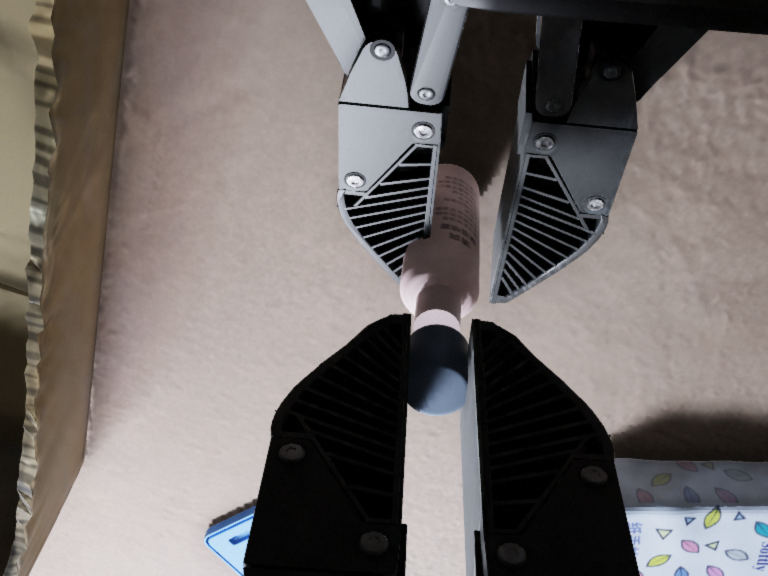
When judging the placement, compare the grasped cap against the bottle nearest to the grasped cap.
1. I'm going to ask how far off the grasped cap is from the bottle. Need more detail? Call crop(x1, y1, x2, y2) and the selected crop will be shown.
crop(380, 260, 530, 410)
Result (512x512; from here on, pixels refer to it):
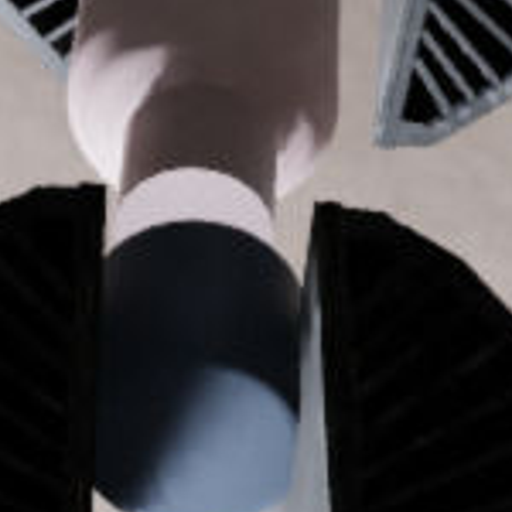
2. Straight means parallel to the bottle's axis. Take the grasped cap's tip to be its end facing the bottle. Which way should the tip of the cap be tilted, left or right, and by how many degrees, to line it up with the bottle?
Right, 1.9 degrees
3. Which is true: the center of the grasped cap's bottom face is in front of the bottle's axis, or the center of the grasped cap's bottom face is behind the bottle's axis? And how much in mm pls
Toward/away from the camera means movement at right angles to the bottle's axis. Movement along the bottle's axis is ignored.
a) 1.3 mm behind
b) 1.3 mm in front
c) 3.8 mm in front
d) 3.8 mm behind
c
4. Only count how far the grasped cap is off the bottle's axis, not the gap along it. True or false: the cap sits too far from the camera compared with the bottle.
False
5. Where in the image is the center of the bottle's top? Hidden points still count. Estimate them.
[193, 234]
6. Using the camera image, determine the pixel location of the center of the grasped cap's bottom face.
[193, 305]
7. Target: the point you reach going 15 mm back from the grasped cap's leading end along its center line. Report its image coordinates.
[192, 446]
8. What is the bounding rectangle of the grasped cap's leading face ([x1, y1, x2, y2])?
[81, 214, 305, 394]
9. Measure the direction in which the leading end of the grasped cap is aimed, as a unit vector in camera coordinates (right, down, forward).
[0.05, -0.54, 0.84]
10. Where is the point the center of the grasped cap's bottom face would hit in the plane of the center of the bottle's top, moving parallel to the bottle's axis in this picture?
[200, 190]
